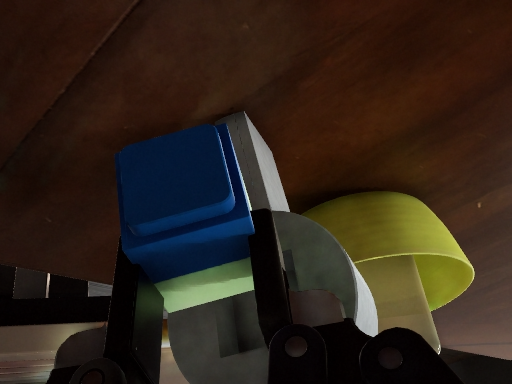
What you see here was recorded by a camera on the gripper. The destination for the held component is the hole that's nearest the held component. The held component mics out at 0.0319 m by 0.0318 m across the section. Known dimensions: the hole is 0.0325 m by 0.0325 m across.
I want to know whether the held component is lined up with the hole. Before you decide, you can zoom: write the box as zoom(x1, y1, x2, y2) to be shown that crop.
zoom(90, 94, 380, 384)
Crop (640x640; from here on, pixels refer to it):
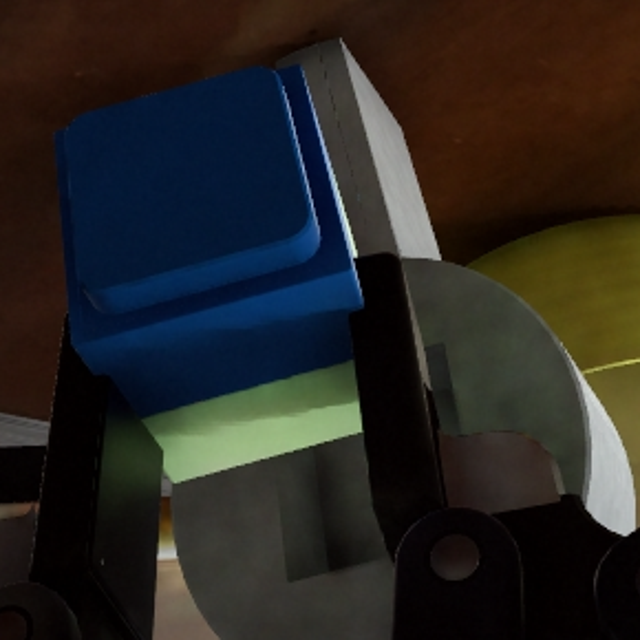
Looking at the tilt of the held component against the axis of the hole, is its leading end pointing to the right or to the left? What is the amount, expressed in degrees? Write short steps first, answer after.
Leading end at x=266, y=352
30 mm back along its center line: x=211, y=235
If it were straight, that would be at x=159, y=264
The difference has a component of 47.7 px to the right
At about 7.38 px/mm, that's 47.7 / 7.38 = 6.5 mm
Its rear end leans asin(6.5 / 30) = 13° that way, so its leading end points to the left
Final answer: left, 13°
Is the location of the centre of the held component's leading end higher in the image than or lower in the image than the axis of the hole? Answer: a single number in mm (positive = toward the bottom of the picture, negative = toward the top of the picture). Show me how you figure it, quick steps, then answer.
Leading end at x=266, y=352, hole at x=367, y=459
Gap along the axis ≈ 34.2 mm
Pushed straight in, it lands at x=357, y=427
Its miss has a component of 33.3 px toward the top of the picture
Scale that way ≈ 5.92 px/mm
Offset = 33.3 / 5.92 = 5.6 mm
Final answer: -5.6
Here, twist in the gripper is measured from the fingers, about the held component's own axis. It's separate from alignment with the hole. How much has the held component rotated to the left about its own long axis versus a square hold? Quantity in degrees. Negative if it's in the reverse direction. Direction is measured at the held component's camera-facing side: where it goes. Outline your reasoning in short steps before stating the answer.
Across its leading end, its midline runs from x=158, y=382 to x=374, y=322
Square in the fingers, that would run from x=157, y=372 to x=376, y=332
So it's rolled about 6° to the right
Final answer: -6
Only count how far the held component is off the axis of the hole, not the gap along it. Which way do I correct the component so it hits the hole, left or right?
right
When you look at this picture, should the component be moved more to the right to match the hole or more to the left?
right
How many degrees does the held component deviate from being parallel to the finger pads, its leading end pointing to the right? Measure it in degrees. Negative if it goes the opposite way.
0
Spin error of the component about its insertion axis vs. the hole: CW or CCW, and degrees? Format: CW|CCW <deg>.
CCW 5
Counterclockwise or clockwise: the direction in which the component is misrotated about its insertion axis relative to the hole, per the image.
counterclockwise
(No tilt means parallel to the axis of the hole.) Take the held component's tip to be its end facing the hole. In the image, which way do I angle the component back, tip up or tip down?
Tip up
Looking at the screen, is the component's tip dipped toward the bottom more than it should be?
Yes
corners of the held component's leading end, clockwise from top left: x=146, y=291, x=351, y=234, x=400, y=421, x=171, y=484
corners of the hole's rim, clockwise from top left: x=267, y=395, x=443, y=341, x=481, y=532, x=287, y=583
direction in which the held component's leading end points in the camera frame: [0.16, 0.57, 0.81]
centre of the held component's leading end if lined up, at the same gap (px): x=276, y=388
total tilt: 14°
